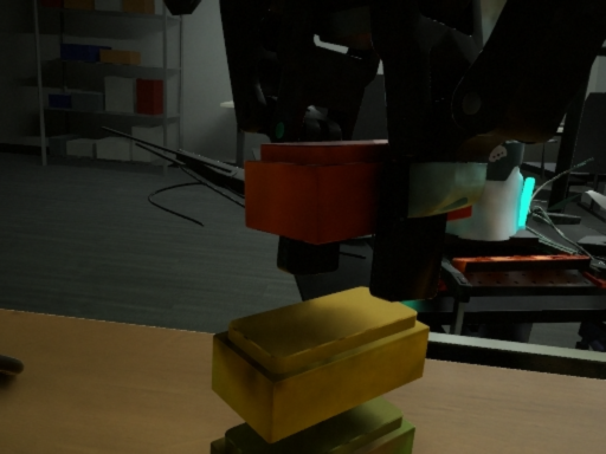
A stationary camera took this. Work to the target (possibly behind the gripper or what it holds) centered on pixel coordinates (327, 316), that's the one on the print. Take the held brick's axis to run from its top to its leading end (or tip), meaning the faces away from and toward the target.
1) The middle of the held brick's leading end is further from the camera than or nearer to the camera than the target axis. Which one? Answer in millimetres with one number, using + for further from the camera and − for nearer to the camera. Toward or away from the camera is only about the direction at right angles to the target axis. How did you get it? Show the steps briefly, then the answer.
Leading end at (363, 222), target at (327, 316)
Gap along the axis ≈ 31.2 mm
Pushed straight on, it lands at (353, 317)
Its miss has a component of 2.2 px further from the camera
Scale that way ≈ 1.36 px/mm
Offset = 2.2 / 1.36 = 1.6 mm
So: +1.6
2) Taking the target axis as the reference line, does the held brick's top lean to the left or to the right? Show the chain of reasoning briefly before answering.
Leading end at (363, 222)
20 mm back along its center line: (364, 154)
If it were straight, that would be at (370, 155)
The difference has a component of 5.8 px to the left
At about 3.45 px/mm, that's 5.8 / 3.45 = 1.7 mm
Its top leans asin(1.7 / 20) = 5° that way, so its leading end points to the right
So: left
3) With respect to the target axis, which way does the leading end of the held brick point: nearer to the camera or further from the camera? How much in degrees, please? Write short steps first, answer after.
If it were straight, the held brick would be seen about 75° from end-on
It's seen about 80° from end-on
Its top leans 80 - 75 = 5° further from the camera, so its leading end points nearer to the camera
So: nearer, 5 degrees
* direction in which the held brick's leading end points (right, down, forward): [0.01, 0.98, 0.18]
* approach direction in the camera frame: [-0.07, 0.96, 0.28]
